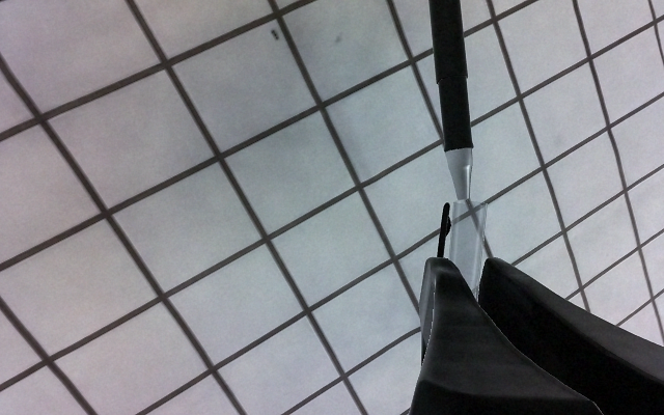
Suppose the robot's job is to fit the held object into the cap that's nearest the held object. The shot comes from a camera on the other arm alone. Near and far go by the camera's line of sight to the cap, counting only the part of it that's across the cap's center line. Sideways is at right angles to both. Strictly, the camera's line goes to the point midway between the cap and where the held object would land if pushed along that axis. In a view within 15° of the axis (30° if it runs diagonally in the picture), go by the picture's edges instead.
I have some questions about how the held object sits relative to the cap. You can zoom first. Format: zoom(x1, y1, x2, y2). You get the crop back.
zoom(390, 90, 530, 230)
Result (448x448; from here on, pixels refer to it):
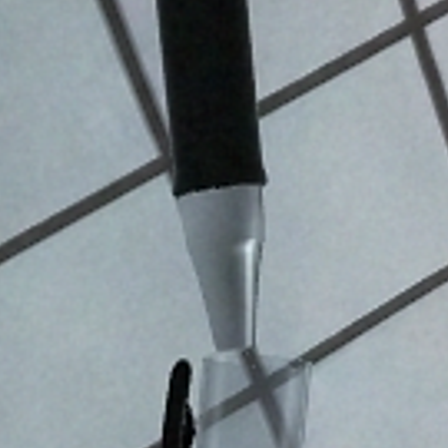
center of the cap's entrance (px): (256, 359)
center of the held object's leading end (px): (235, 350)
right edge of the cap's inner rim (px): (308, 363)
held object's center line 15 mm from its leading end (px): (220, 194)
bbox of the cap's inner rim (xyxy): [206, 353, 308, 366]
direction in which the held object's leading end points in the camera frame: [0.10, 1.00, 0.00]
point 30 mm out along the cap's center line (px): (287, 32)
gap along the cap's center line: 0.6 mm
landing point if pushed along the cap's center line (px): (234, 357)

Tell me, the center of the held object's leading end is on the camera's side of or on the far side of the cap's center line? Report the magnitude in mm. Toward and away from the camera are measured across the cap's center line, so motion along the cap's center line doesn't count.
Unclear from this view: probably between 6.0 mm to the camera's side and 6.0 mm to the far side. A closer look or another angle would help.

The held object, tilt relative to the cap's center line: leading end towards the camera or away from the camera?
towards

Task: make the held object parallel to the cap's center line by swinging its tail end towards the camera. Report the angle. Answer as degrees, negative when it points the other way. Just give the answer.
+5

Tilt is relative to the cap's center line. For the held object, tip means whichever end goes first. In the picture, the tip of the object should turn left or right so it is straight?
left

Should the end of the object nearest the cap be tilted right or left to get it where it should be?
left
